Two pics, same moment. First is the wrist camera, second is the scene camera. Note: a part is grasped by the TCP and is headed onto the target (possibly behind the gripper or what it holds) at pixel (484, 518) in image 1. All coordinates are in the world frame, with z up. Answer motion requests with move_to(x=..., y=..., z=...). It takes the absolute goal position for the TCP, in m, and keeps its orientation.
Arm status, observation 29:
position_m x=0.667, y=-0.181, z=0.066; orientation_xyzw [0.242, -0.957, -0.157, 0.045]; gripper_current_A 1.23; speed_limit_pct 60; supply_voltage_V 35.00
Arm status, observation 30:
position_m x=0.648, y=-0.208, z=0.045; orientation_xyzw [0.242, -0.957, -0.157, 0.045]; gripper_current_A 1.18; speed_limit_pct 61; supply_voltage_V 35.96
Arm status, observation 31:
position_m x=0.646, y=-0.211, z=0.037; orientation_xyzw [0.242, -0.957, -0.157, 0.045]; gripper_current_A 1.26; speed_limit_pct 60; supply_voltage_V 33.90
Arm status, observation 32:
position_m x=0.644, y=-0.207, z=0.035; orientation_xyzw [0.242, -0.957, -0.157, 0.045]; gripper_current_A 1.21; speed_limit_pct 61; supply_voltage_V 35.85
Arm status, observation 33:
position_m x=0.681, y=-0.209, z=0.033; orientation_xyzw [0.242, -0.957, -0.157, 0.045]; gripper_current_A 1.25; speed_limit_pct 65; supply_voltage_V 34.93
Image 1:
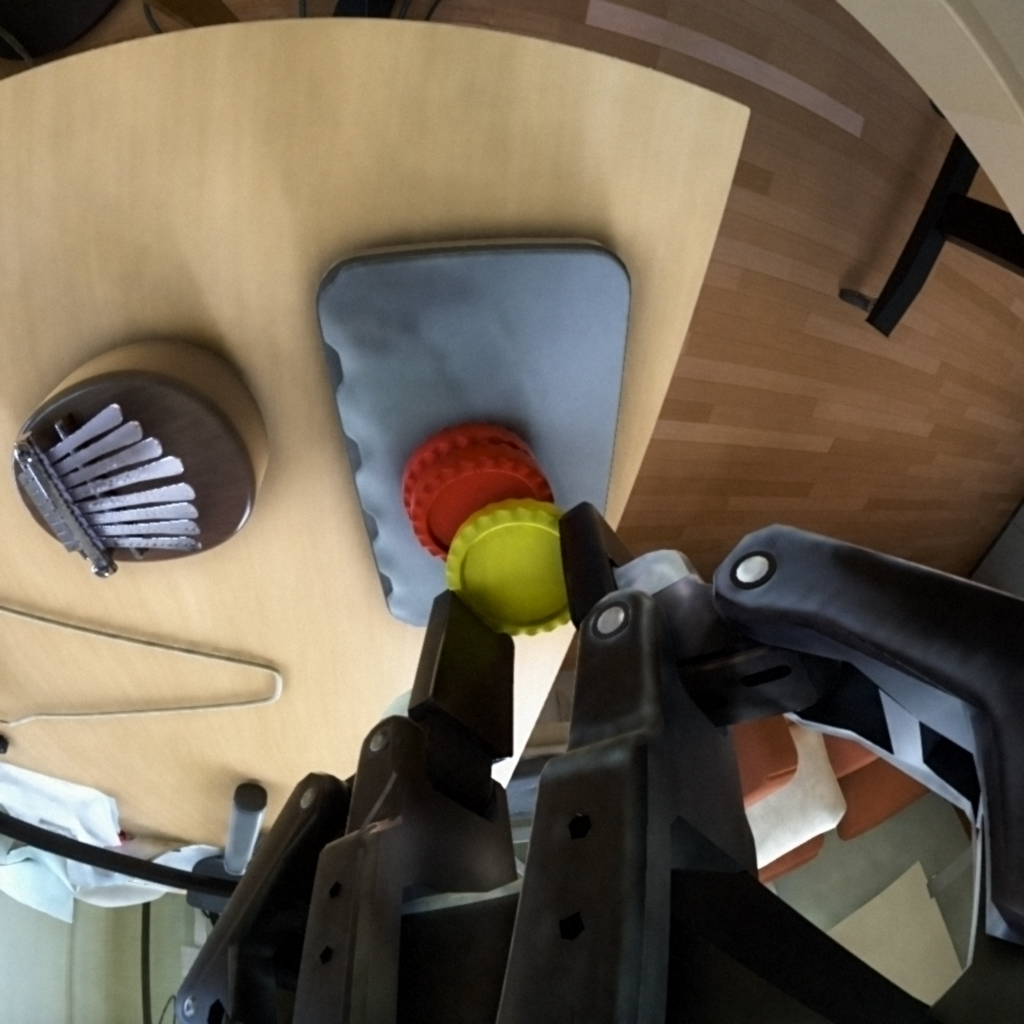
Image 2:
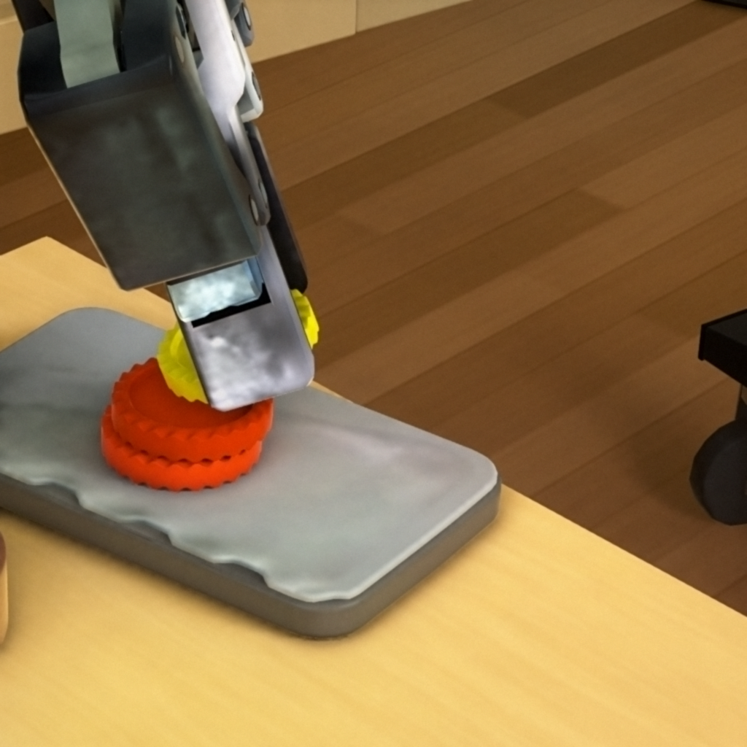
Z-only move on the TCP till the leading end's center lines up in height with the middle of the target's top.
move_to(x=0.681, y=-0.209, z=0.025)

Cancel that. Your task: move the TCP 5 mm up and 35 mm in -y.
move_to(x=0.681, y=-0.244, z=0.038)
